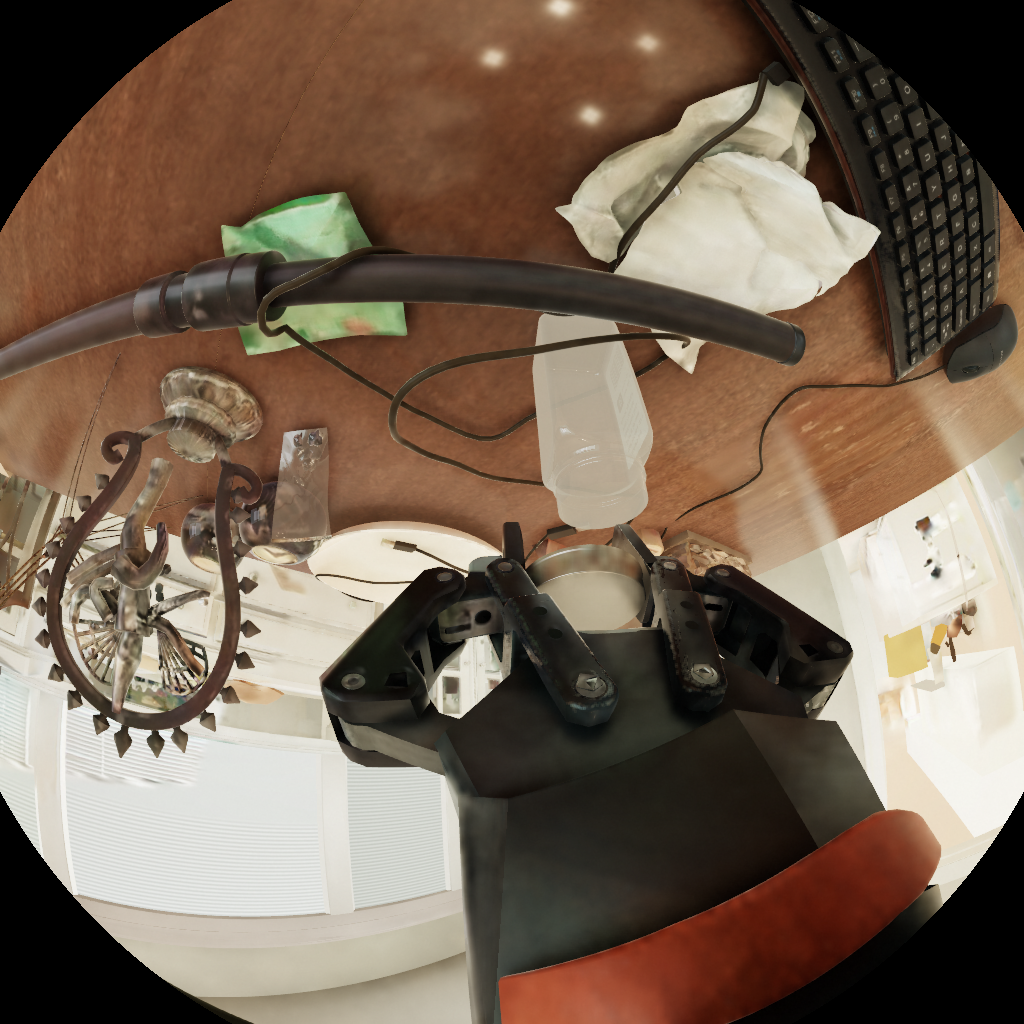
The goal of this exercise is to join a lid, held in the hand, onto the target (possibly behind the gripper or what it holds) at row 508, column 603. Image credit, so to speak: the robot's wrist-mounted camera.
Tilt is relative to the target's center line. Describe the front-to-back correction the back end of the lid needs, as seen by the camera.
Leaning away from the camera

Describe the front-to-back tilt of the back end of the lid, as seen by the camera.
Leaning toward the camera

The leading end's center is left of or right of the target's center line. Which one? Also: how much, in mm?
left, 13.0 mm

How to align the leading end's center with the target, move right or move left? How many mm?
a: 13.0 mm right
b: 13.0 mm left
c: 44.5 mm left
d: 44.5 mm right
a

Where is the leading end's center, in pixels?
[580, 584]

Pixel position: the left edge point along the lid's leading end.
[518, 594]

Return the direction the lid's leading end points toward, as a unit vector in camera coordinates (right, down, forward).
[-0.01, -0.70, 0.71]

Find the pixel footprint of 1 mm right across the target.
2.5

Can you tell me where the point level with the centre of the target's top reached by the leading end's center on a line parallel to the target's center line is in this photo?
[570, 510]

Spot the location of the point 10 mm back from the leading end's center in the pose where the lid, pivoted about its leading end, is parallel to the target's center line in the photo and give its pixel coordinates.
[583, 611]
